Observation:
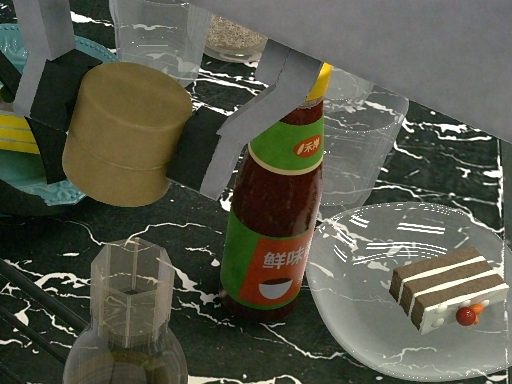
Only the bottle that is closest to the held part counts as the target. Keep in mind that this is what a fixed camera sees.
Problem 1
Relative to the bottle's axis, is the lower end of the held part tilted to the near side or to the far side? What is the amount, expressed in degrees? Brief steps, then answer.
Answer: If it were straight, the held part would be seen about 47° from end-on
It's seen about 52° from end-on
Its top leans 52 - 47 = 5° to the far side, so its lower end points to the near side
Answer: Near side, 5°
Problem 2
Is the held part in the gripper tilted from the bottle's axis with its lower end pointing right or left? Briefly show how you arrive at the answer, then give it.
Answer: Lower end at [116, 171]
20 mm back along its center line: [133, 112]
If it were straight, that would be at [118, 114]
The difference has a component of 14.0 px right
At about 3.95 px/mm, that's 14.0 / 3.95 = 3.5 mm
Its top leans asin(3.5 / 20) = 10° that way, so its lower end points left
Answer: Left
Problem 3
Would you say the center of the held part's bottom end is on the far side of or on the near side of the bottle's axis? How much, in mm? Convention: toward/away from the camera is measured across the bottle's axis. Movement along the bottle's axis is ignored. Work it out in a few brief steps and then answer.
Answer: Lower end at [116, 171], bottle at [133, 267]
Gap along the axis ≈ 35.1 mm
Pushed straight on, it lands at [112, 259]
Its miss has a component of 7.2 px to the far side
Scale that way ≈ 2.58 px/mm
Offset = 7.2 / 2.58 = 2.8 mm
Answer: Far side, 2.8 mm
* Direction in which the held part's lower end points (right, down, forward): [-0.29, 0.75, 0.59]
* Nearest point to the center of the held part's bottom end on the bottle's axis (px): [139, 179]
